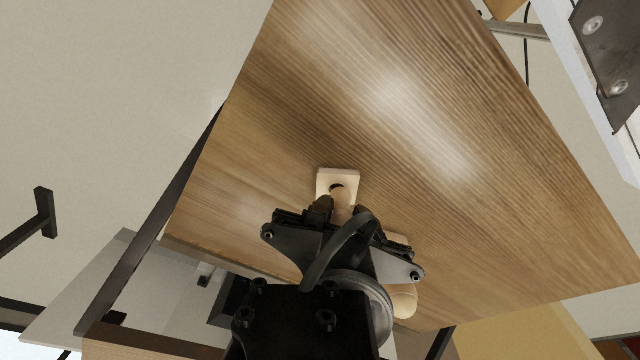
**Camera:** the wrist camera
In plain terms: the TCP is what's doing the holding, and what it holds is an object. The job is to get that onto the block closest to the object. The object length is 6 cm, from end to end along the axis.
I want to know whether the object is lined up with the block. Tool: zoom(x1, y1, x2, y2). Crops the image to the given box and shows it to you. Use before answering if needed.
zoom(270, 150, 420, 300)
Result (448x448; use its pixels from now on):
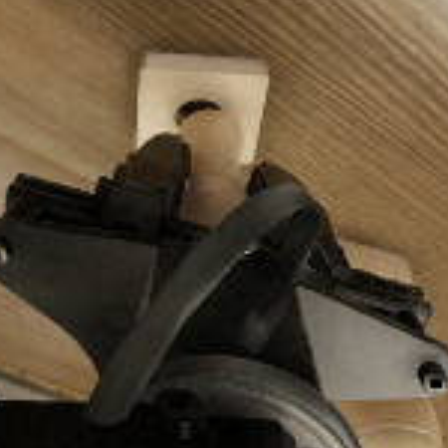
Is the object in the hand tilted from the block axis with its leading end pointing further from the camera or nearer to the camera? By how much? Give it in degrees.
Further, 24 degrees
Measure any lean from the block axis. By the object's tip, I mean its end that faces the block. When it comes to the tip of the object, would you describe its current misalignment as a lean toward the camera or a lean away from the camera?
Away
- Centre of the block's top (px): [198, 119]
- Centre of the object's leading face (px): [210, 141]
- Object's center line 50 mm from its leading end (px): [210, 204]
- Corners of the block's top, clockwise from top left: [138, 68], [270, 76], [252, 164], [135, 157]
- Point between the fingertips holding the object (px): [210, 183]
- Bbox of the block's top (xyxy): [135, 68, 270, 164]
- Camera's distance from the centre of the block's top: 23.0 cm
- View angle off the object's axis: 20 degrees
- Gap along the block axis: 9.7 mm
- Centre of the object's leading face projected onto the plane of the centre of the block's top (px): [209, 123]
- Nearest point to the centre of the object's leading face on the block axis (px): [198, 137]
